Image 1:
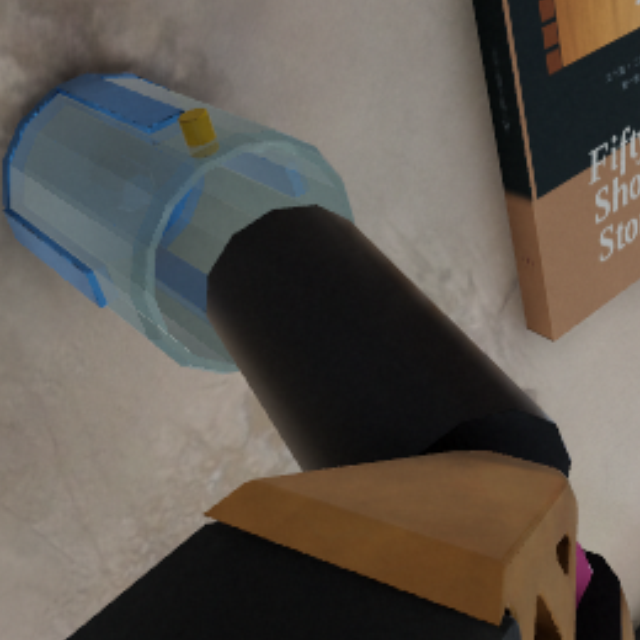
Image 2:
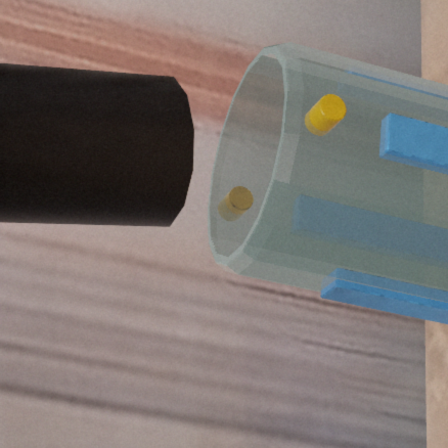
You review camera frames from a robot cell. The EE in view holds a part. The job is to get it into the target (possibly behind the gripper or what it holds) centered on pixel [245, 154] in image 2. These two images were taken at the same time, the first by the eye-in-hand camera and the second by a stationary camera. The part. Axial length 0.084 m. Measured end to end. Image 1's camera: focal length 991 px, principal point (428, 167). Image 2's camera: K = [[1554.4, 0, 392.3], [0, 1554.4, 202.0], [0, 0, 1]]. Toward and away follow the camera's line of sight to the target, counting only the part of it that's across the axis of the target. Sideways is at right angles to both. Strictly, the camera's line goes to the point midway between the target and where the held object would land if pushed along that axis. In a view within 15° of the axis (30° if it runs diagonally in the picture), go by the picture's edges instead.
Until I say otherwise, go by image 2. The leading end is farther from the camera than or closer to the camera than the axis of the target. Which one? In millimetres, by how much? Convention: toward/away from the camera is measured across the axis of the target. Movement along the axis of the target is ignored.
Farther, 0.6 mm
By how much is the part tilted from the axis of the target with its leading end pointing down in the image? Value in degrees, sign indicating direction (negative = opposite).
-10
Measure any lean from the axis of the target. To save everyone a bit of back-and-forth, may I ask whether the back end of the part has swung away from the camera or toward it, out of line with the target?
Toward
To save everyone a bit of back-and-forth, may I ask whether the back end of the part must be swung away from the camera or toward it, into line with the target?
Away
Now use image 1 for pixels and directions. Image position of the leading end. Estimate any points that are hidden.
(288, 282)
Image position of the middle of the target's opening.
(257, 258)
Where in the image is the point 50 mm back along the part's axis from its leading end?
(411, 436)
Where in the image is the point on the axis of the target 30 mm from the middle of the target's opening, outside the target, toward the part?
(342, 305)
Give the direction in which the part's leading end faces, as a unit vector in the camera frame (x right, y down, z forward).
[-0.48, -0.37, 0.80]
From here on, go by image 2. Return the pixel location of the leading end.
(165, 152)
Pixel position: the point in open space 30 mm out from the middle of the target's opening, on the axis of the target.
(112, 122)
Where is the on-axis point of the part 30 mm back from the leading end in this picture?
(28, 145)
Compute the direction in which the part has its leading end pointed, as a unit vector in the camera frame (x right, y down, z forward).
[0.87, 0.03, 0.50]
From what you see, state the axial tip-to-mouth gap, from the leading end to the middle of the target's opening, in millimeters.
17.3 mm
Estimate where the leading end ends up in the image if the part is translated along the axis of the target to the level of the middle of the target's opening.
(241, 170)
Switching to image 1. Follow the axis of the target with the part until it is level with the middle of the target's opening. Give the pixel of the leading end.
(242, 256)
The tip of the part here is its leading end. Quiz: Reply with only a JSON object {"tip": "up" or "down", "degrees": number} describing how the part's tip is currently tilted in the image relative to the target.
{"tip": "up", "degrees": 12}
